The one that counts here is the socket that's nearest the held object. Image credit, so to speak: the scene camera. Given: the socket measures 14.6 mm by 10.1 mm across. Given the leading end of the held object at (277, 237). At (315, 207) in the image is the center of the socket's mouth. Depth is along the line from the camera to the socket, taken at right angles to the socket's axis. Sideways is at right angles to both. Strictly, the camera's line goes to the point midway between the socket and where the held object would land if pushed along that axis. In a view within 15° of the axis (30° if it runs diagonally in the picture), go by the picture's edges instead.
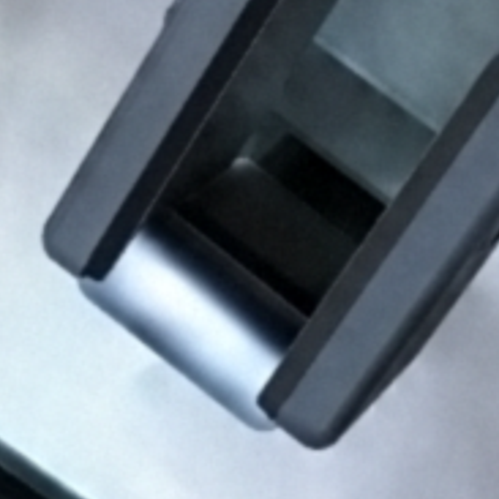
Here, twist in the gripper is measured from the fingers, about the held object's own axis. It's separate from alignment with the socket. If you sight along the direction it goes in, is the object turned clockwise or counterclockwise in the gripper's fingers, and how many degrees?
Clockwise, 2 degrees
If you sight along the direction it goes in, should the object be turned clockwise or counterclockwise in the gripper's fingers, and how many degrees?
Counterclockwise, 2 degrees
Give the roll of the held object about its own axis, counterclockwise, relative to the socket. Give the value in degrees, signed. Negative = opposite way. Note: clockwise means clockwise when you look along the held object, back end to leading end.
-2
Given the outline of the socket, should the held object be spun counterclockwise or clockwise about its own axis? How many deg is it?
2 degrees counterclockwise
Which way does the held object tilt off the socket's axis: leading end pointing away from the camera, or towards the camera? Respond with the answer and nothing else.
Away
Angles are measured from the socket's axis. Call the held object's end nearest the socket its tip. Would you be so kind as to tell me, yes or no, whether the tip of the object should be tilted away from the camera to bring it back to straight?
No
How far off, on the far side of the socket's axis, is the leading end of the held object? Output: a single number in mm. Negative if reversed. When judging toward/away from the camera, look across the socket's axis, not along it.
-4.7
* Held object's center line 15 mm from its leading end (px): (225, 287)
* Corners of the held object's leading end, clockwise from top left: (243, 148), (370, 247), (311, 324), (186, 226)
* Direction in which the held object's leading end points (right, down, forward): [0.30, -0.27, 0.91]
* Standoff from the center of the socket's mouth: 10.9 mm
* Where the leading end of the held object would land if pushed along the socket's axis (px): (337, 171)
